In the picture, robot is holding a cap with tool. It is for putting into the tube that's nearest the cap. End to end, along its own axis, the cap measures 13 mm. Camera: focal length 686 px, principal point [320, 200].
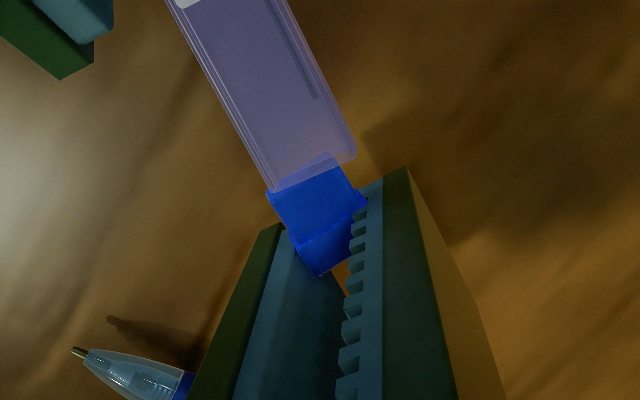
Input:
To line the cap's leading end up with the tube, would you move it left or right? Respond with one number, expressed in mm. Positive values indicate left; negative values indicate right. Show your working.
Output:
Leading end at [298, 175], tube at [314, 169]
Gap along the axis ≈ 0.9 mm
Pushed straight in, it lands at [295, 169]
Its miss has a component of 16.9 px left
Scale that way ≈ 8.67 px/mm
Offset = 16.9 / 8.67 = 1.9 mm
Final answer: -1.9

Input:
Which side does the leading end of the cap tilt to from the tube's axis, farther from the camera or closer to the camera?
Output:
closer

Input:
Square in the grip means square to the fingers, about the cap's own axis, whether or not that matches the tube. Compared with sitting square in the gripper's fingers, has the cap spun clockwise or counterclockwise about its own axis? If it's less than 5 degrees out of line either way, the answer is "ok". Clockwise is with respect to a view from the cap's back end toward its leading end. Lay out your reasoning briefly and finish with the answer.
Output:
Across its leading end, its midline runs from [265, 196] to [331, 153]
Square in the fingers, that would run from [264, 190] to [333, 159]
So it's rolled about 18° clockwise
Final answer: clockwise

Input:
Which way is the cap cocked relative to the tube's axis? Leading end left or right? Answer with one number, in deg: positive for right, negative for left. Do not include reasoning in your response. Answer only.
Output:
-4

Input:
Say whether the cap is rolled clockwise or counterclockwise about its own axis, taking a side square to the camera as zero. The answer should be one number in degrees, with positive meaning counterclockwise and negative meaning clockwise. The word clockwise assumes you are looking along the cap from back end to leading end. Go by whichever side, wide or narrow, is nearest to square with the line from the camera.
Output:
0

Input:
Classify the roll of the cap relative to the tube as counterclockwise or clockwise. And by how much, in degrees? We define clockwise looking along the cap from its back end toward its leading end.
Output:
clockwise, 18 degrees

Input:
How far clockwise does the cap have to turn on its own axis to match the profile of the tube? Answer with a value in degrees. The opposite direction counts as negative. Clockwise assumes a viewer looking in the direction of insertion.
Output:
-18

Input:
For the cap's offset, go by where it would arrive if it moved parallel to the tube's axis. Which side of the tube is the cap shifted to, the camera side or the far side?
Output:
The far side, 3.8 mm.

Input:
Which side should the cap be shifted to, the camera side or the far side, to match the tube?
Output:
The camera side, 3.8 mm.

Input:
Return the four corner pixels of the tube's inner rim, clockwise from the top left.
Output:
[280, 179], [353, 147], [352, 158], [275, 191]

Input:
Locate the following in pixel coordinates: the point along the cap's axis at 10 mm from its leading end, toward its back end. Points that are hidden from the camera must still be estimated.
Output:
[336, 233]

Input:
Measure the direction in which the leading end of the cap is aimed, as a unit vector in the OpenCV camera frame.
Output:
[-0.46, -0.71, -0.53]
